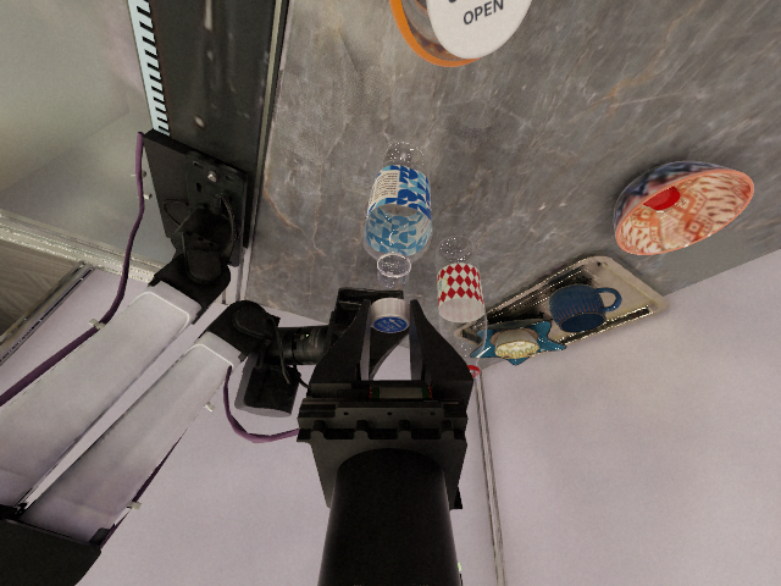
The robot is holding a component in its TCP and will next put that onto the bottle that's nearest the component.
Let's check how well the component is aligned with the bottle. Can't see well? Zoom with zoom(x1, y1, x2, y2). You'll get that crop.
zoom(310, 240, 440, 370)
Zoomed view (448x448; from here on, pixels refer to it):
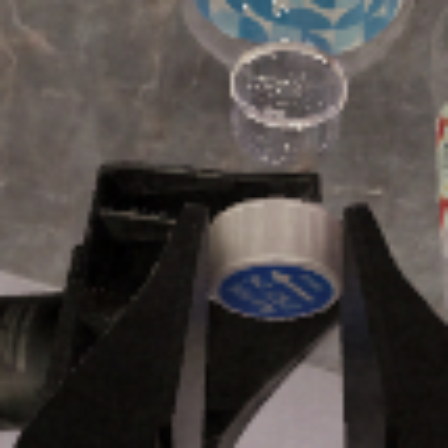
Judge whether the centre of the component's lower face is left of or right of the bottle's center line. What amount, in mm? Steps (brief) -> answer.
Leading end at (276, 233), bottle at (284, 136)
Gap along the axis ≈ 28.3 mm
Pushed straight on, it lands at (284, 136)
Its miss has a component of 0.4 px right
Scale that way ≈ 4.09 px/mm
Offset = 0.4 / 4.09 = 0.1 mm
=> Right, 0.1 mm
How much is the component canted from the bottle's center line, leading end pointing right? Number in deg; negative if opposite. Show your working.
Leading end at (276, 233)
10 mm back along its center line: (276, 273)
If it were straight, that would be at (273, 271)
The difference has a component of 3.2 px right
At about 4.54 px/mm, that's 3.2 / 4.54 = 0.7 mm
Its back end leans asin(0.7 / 10) = 4° that way, so its leading end points left
=> -4
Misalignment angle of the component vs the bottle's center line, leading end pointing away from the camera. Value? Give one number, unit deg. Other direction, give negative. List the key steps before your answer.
If it were straight, the component would be seen about 57° from end-on
It's seen about 60° from end-on
Its back end leans 60 - 57 = 3° away from the camera, so its leading end points towards the camera
=> -3
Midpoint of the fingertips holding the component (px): (276, 256)
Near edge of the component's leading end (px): (279, 197)
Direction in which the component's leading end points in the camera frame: [0.00, -0.83, 0.55]
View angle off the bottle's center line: 51°
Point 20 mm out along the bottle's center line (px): (278, 203)
